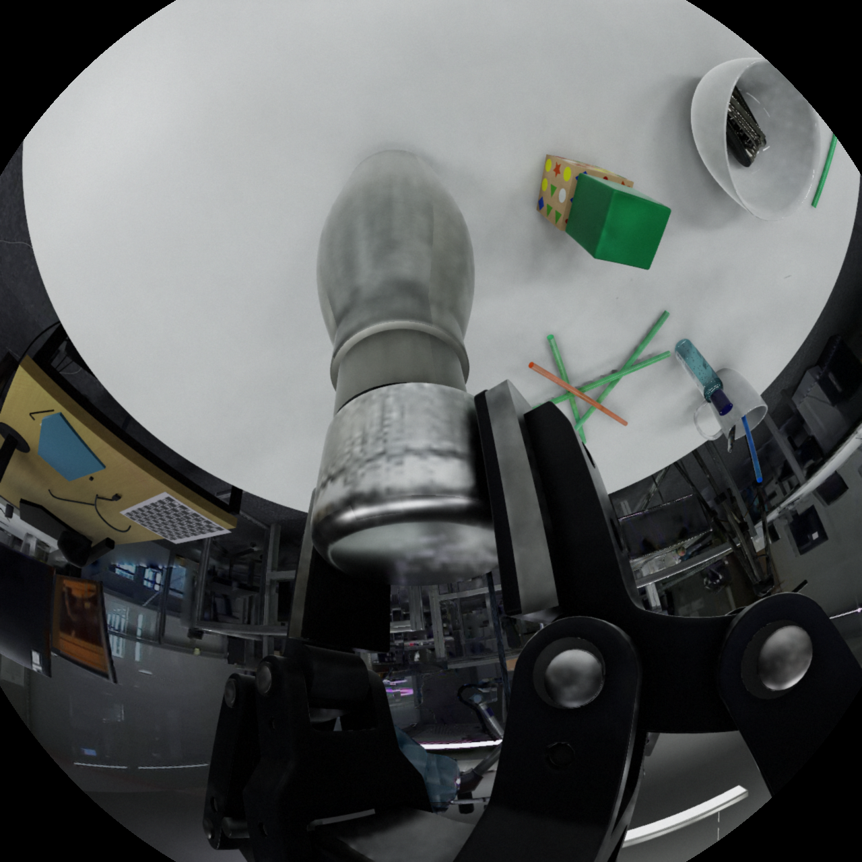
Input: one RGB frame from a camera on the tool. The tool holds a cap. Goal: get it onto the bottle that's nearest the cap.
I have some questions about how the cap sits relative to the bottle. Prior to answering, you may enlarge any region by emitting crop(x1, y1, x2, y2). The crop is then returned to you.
crop(300, 280, 580, 560)
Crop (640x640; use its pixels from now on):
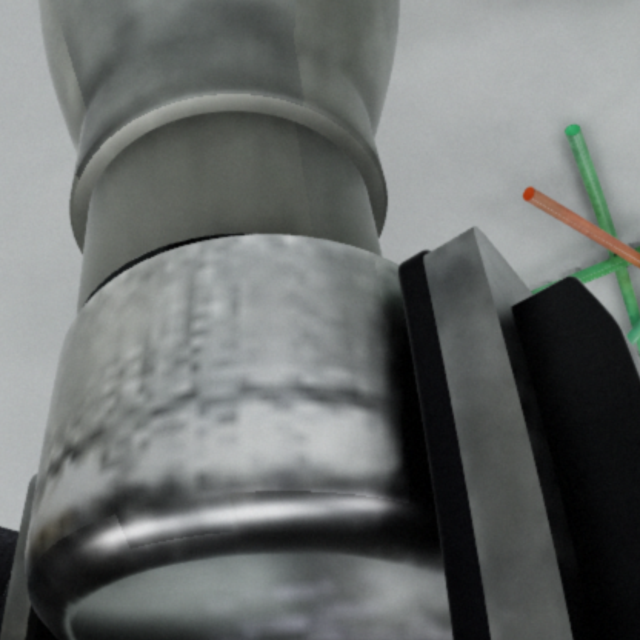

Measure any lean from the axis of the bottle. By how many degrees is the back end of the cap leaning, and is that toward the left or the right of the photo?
3°, toward the left.

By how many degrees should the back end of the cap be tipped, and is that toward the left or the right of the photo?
3°, toward the right.

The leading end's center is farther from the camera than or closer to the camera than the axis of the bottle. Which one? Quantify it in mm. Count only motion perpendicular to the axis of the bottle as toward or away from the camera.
farther, 0.3 mm

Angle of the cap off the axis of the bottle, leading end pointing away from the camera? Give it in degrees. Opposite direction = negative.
4
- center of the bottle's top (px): [236, 351]
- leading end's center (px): [265, 381]
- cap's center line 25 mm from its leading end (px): [271, 626]
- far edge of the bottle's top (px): [245, 436]
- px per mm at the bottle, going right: 10.1
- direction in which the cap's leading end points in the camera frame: [-0.04, -0.74, 0.67]
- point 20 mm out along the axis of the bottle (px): [249, 537]
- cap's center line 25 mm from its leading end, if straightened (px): [288, 633]
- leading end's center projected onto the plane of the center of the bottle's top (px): [262, 351]
